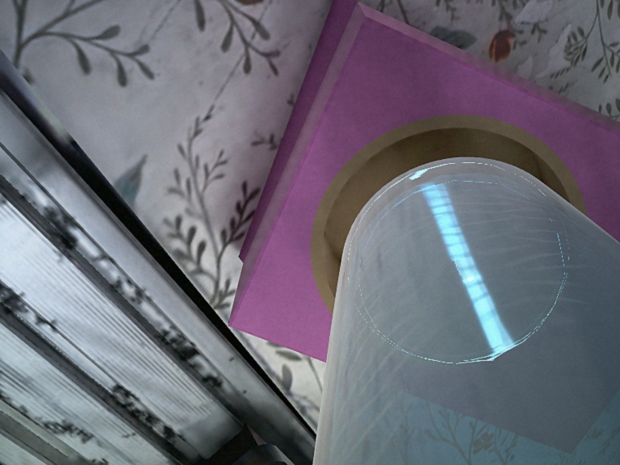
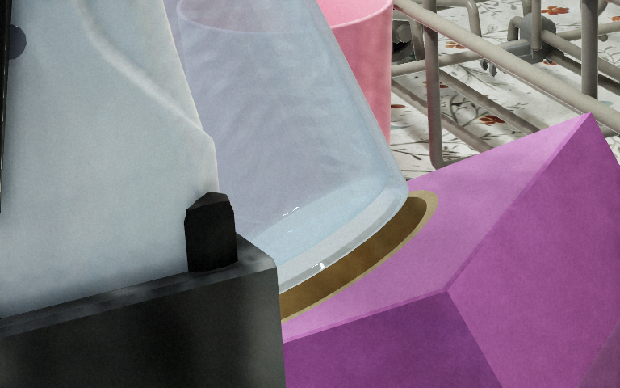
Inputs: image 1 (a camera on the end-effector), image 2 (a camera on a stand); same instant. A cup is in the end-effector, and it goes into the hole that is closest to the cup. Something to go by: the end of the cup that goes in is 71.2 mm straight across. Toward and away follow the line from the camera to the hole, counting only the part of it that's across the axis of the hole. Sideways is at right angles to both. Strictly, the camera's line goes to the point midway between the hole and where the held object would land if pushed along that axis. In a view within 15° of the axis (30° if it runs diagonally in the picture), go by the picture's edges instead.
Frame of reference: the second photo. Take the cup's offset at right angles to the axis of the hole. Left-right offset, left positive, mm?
-1.1 mm
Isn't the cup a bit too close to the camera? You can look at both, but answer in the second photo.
Yes
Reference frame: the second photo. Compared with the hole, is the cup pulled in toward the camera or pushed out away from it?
Pulled in
